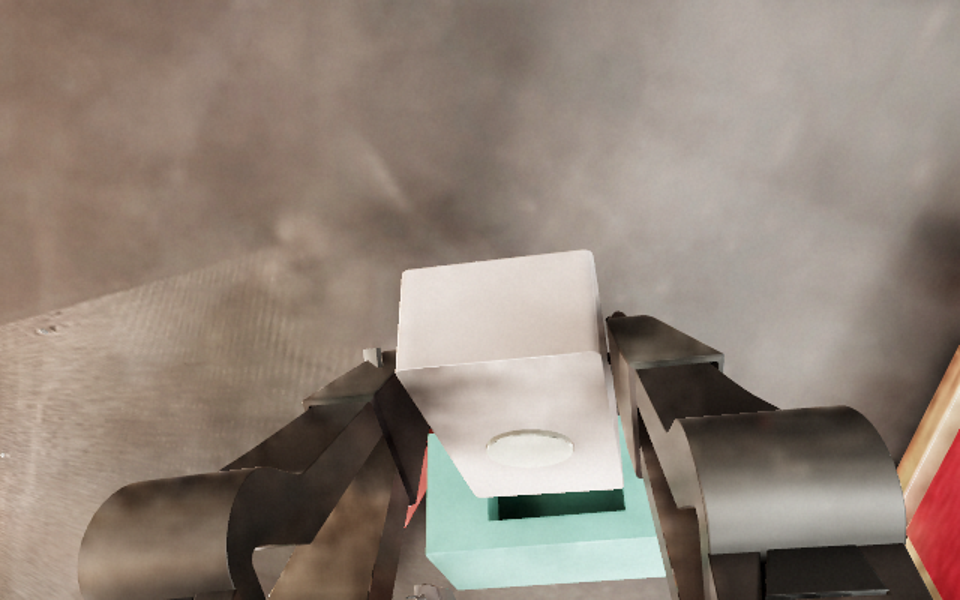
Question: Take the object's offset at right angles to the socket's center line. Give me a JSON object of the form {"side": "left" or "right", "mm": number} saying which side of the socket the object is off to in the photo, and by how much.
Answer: {"side": "right", "mm": 0.6}

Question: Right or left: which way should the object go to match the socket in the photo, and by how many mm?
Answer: Left, 0.6 mm

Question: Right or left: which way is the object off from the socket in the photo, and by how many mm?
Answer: Right, 0.6 mm

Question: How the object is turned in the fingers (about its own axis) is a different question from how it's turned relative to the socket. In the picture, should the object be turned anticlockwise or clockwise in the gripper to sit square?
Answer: anticlockwise

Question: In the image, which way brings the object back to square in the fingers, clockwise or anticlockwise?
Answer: anticlockwise

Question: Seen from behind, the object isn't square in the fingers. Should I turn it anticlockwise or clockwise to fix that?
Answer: anticlockwise

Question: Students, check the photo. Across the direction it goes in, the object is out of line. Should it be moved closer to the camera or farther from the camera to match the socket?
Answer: Farther
